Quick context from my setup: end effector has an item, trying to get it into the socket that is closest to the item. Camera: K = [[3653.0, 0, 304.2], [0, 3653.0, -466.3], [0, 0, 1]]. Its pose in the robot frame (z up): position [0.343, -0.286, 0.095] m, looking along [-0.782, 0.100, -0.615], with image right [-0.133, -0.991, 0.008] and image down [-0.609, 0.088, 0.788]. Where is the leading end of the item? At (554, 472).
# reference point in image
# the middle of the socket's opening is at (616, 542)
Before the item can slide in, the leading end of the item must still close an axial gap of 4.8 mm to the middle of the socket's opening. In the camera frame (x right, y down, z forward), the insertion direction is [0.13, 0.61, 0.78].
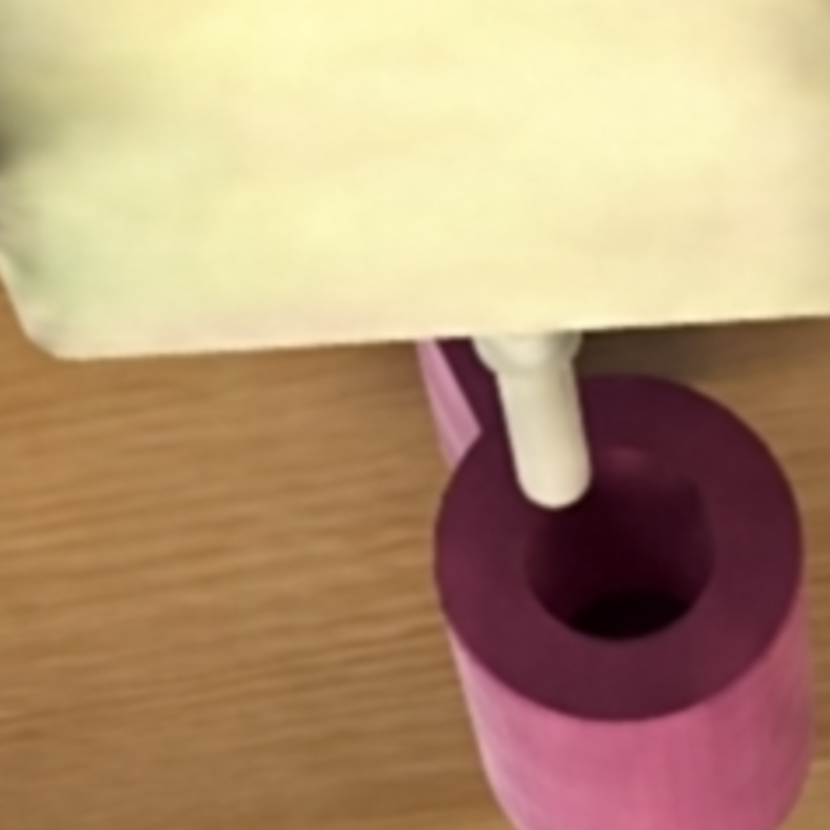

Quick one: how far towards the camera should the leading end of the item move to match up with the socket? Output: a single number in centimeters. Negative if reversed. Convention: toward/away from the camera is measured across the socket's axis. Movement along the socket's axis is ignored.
0.23

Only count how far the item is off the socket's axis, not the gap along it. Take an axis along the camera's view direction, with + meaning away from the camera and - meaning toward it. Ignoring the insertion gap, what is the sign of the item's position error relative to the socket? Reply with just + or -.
+

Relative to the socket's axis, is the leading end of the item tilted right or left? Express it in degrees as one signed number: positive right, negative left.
0

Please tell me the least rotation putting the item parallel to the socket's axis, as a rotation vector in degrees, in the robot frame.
[0, 0, 0]

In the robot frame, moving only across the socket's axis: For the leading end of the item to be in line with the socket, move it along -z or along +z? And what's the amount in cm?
+z, 0.20 cm

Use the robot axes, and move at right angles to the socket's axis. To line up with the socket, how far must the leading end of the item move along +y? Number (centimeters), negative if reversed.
-0.28

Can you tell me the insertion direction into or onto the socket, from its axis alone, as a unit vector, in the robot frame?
[-1.00, 0.00, 0.00]

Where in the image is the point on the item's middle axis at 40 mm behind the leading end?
(485, 96)

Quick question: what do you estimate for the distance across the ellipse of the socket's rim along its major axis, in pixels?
199 px

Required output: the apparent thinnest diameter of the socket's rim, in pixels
189 px

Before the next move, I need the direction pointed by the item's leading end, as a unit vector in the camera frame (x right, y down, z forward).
[0.13, 0.61, 0.79]

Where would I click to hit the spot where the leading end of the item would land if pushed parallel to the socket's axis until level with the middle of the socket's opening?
(561, 509)

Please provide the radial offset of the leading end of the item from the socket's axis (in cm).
0.34 cm
